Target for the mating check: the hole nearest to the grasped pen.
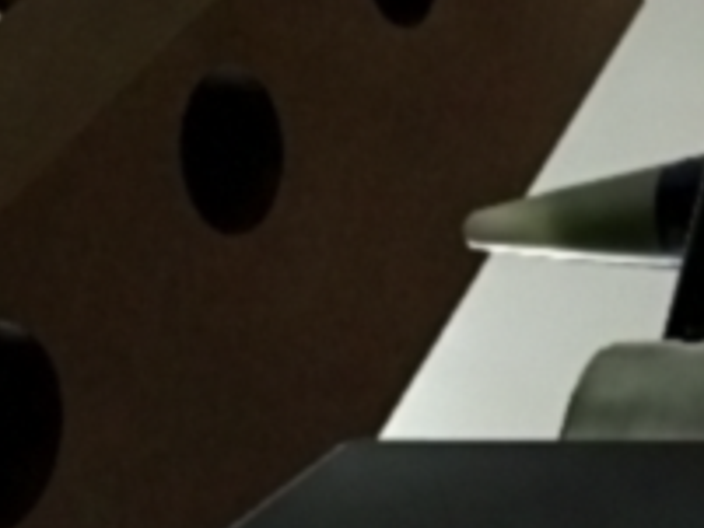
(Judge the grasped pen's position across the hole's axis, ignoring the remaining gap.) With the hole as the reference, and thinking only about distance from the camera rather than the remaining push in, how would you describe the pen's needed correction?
Further from the camera

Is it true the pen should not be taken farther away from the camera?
No

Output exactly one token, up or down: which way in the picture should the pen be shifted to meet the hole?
up

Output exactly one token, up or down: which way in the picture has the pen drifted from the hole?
down
